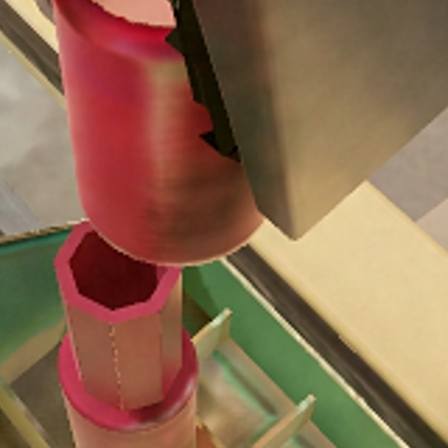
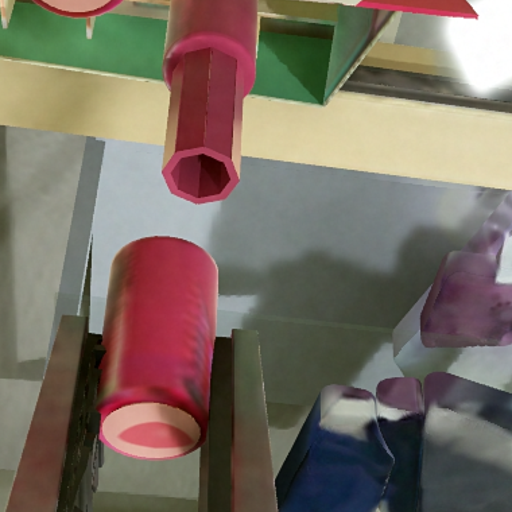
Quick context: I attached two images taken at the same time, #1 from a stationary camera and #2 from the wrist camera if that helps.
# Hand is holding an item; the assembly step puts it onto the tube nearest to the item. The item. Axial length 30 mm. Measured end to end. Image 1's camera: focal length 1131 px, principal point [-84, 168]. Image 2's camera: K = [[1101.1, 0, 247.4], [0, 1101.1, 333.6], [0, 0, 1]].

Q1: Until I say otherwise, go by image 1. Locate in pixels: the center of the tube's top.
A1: [116, 265]

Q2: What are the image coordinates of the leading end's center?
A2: [175, 181]

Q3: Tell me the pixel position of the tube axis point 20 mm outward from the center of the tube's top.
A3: [105, 165]

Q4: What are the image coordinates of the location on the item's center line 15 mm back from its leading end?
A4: [175, 80]

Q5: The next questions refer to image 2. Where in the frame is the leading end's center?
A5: [164, 271]

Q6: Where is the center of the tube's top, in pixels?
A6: [200, 176]

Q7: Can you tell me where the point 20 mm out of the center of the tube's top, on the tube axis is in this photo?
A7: [193, 264]

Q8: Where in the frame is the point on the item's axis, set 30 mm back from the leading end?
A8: [151, 430]

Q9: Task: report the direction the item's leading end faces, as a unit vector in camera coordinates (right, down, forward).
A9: [0.02, -0.78, 0.62]

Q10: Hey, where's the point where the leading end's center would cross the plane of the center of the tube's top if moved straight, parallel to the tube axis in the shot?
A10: [172, 191]

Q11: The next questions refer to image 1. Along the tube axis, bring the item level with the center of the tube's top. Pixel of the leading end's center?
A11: [175, 272]

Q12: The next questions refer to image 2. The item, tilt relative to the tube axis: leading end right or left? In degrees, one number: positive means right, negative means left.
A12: -1

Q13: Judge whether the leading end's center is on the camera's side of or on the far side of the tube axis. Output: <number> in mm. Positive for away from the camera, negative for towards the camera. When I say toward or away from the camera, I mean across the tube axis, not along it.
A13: +4.0

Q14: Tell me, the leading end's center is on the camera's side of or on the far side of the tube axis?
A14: Far side

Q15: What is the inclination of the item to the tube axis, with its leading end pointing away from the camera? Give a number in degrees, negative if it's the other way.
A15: -1

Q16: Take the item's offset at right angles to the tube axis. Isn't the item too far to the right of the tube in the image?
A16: No

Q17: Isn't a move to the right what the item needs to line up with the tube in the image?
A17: Yes
